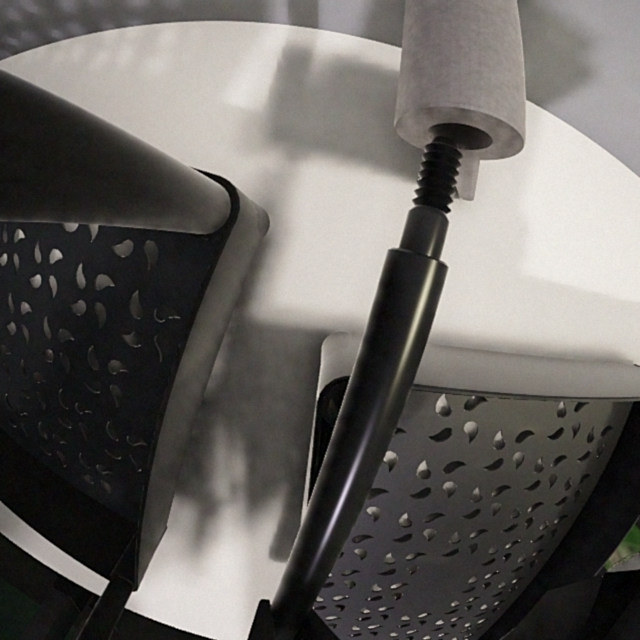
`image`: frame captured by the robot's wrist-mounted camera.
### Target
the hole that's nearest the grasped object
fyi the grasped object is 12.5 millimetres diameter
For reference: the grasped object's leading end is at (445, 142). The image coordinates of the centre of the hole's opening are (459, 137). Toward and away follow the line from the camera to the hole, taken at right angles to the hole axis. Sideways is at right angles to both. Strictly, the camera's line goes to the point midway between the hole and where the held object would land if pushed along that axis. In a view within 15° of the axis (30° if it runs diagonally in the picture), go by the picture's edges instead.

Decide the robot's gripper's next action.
Swing the grasped object's tail end 5° right and 5° away from the camera, pivoting on its leading end. Shift the grasped object 3 mm right and 3 mm away from the camera. Then slide it straight in.
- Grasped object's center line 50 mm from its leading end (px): (382, 376)
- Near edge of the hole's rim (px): (461, 123)
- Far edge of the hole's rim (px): (458, 148)
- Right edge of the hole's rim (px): (492, 143)
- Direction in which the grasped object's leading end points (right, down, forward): [0.26, -0.95, -0.16]
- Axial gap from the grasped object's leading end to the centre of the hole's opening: 3 mm
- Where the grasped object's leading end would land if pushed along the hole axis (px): (446, 130)
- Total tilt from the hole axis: 7°
